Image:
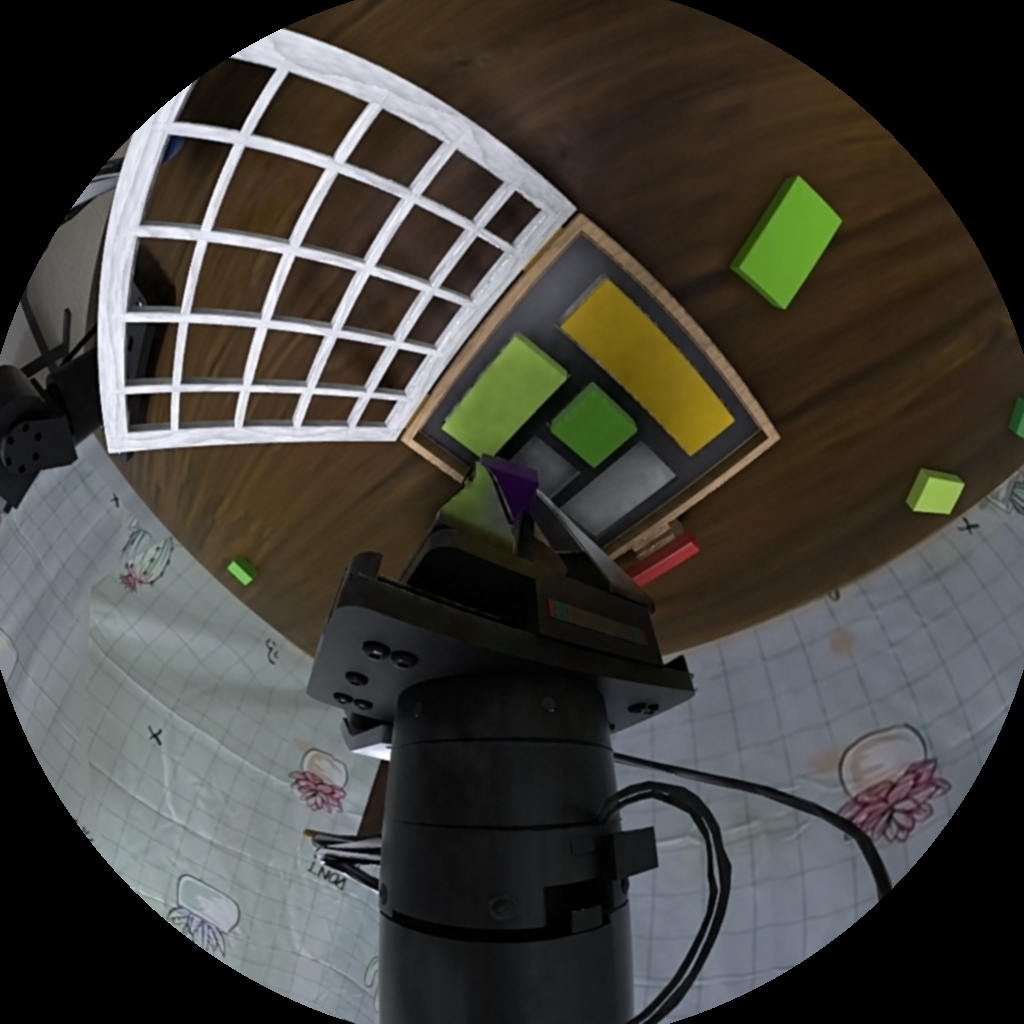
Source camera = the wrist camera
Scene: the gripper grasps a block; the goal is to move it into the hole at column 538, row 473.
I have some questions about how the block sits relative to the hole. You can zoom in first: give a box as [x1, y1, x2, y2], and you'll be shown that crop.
[410, 320, 640, 550]
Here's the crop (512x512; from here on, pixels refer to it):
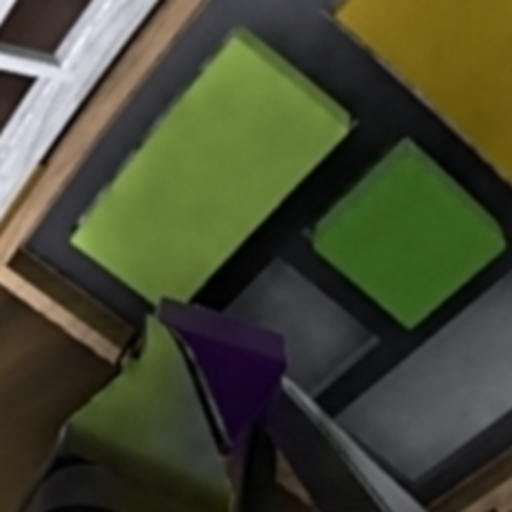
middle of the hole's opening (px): [285, 340]
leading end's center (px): [200, 364]
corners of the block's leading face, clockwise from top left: [161, 293], [285, 333], [236, 427], [120, 394]
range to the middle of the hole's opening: 18.2 cm
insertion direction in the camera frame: [0.16, -0.62, 0.77]
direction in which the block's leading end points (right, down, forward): [-0.02, -0.64, 0.77]
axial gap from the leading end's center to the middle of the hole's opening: 11.7 mm
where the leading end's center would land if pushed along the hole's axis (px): [210, 335]

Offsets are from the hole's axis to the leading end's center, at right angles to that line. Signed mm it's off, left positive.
16.5 mm

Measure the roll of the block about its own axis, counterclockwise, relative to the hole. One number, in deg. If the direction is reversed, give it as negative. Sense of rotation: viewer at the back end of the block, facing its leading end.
16.5

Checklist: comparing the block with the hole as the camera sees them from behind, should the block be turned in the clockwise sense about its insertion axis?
Yes

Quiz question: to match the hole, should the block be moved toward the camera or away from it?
Toward it

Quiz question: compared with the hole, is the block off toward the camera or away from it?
Away from it

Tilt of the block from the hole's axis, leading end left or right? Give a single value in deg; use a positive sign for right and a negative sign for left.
-10.5

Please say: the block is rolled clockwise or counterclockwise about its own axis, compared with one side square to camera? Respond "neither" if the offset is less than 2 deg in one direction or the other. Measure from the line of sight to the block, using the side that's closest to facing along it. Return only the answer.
clockwise
